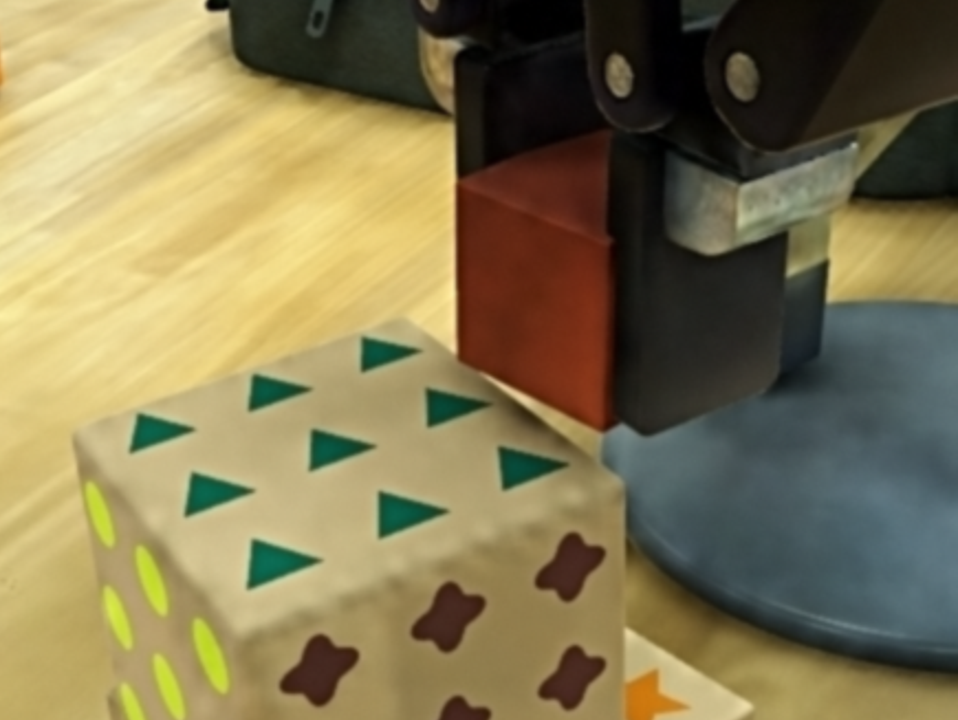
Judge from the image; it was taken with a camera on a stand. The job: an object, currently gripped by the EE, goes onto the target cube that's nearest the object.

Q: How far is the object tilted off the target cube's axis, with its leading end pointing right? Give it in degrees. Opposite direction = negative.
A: -2
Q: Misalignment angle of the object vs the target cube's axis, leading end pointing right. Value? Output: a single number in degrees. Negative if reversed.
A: -2
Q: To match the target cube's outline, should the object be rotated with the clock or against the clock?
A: with
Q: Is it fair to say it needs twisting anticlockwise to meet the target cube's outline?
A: No
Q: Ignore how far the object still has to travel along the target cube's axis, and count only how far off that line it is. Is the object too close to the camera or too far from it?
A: Too far
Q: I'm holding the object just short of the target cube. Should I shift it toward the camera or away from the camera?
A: I should shift it toward the camera.
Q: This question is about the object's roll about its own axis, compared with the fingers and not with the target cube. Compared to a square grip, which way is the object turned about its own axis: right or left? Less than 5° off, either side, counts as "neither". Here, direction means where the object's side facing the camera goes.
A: right
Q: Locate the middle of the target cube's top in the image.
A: [333, 448]
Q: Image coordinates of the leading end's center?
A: [593, 362]
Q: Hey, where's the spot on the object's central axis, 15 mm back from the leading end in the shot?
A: [597, 257]
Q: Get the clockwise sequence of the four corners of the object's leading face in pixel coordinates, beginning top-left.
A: [454, 361], [585, 297], [735, 362], [602, 436]
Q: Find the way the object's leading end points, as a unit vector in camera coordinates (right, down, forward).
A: [0.07, 0.87, 0.49]
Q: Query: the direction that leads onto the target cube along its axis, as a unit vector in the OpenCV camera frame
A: [0.10, 0.87, 0.49]
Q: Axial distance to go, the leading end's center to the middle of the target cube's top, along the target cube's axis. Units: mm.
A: 6.8 mm
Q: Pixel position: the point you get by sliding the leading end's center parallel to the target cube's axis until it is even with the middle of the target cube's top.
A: [594, 407]
